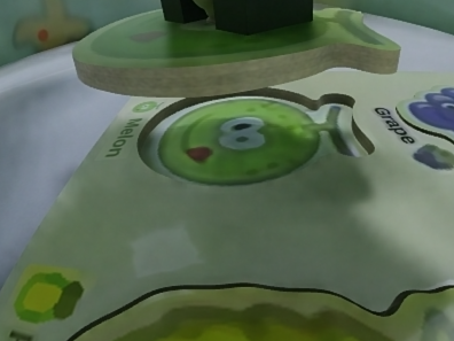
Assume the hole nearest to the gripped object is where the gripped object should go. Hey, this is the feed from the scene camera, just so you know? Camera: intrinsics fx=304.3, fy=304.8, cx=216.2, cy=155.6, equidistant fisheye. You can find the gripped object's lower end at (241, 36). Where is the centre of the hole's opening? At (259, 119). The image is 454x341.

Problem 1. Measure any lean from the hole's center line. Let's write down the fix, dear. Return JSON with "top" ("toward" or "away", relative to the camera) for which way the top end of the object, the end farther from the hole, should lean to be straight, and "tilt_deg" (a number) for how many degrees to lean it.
{"top": "away", "tilt_deg": 4.6}

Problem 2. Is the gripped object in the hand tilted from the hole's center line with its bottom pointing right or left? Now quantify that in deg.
2.9 degrees left

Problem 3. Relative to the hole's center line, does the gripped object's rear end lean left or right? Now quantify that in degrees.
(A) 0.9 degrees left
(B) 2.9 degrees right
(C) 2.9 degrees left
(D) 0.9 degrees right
B

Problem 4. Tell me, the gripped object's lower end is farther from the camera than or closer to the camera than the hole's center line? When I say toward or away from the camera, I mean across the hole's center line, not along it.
closer
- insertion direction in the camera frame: [0.11, 0.85, 0.52]
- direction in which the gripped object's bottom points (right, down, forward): [0.07, 0.80, 0.59]
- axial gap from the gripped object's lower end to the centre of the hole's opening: 24.0 mm
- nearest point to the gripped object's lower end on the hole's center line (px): (253, 27)
